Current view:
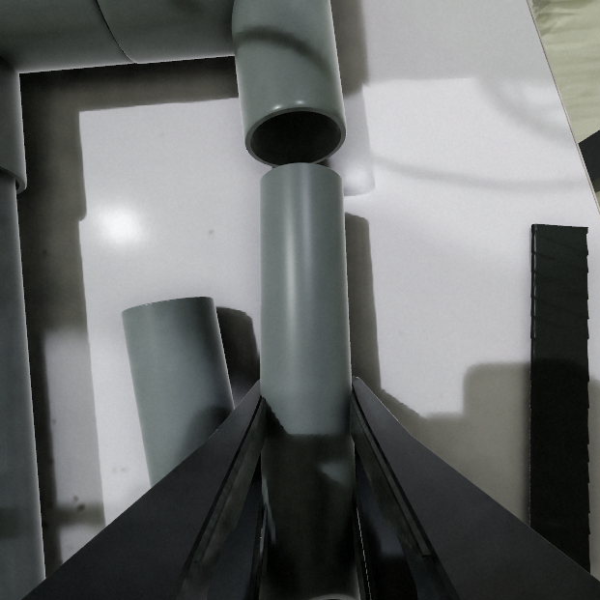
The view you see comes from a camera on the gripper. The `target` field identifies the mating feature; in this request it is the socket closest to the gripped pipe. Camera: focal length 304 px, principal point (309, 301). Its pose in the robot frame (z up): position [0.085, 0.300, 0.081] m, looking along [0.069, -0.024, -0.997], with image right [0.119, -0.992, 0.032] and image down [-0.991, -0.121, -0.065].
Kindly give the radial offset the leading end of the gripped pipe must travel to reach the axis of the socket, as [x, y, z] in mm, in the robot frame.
[0.0, 0.0, 1.6]
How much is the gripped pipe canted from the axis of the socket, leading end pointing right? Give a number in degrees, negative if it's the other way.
5
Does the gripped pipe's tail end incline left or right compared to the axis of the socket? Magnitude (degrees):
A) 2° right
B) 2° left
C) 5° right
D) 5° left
D
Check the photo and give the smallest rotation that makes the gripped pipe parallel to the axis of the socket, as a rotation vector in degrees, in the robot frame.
[1, -4, 5]
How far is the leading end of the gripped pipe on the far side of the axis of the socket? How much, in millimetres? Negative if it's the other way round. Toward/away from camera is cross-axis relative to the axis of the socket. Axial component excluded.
1.6
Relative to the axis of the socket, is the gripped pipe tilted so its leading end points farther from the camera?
yes
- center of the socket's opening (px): (296, 141)
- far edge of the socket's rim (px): (298, 164)
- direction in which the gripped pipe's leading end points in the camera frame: [-0.03, -0.99, 0.13]
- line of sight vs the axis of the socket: 59°
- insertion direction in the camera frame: [-0.12, -0.99, 0.06]
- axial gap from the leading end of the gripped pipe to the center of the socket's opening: 13.6 mm
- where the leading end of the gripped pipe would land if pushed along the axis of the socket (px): (296, 144)
